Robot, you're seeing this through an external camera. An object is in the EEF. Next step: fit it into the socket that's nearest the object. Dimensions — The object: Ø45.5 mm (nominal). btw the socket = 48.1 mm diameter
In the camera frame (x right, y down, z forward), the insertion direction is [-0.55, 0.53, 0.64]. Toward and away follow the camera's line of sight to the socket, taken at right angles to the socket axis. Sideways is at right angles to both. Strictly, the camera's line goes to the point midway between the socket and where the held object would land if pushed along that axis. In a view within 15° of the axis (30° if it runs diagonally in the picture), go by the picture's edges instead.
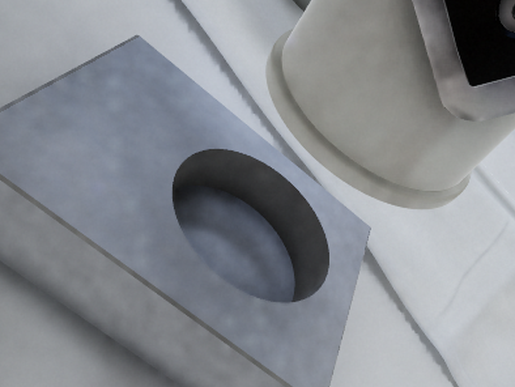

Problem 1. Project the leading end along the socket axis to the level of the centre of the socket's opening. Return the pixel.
(252, 236)
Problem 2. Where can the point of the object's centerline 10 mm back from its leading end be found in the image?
(401, 76)
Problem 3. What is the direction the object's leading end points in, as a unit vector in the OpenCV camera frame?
[-0.43, 0.53, 0.73]
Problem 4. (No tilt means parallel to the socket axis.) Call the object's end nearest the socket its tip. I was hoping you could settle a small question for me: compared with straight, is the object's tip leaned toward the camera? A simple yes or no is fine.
No
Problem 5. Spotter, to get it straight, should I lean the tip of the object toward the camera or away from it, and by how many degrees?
Toward the camera, 7°
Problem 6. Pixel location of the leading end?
(369, 116)
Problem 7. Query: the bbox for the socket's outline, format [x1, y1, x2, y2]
[172, 148, 329, 302]
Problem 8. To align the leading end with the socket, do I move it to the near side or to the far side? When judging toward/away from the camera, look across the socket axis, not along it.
far side
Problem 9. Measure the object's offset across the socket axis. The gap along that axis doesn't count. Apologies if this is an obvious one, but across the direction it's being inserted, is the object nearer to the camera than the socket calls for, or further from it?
nearer
